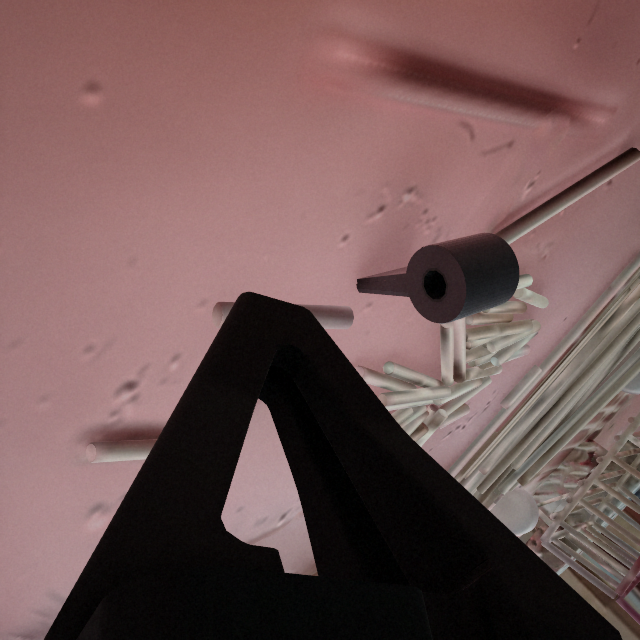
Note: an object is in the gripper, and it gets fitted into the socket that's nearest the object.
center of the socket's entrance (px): (434,285)
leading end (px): (347,317)
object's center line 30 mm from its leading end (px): (218,314)
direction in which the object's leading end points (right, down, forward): [0.81, 0.02, 0.58]
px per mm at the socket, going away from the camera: 3.0
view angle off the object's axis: 52 degrees
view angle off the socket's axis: 43 degrees
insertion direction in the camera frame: [0.77, -0.22, 0.60]
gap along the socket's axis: 36.0 mm
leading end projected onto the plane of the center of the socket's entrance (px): (458,284)
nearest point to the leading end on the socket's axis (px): (325,316)
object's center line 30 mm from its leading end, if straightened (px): (225,353)
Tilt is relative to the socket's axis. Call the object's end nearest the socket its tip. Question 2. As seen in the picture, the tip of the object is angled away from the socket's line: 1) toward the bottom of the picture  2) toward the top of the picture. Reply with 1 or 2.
1
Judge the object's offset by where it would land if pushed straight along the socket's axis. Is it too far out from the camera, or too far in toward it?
Too far in toward the camera, 7.5 mm.
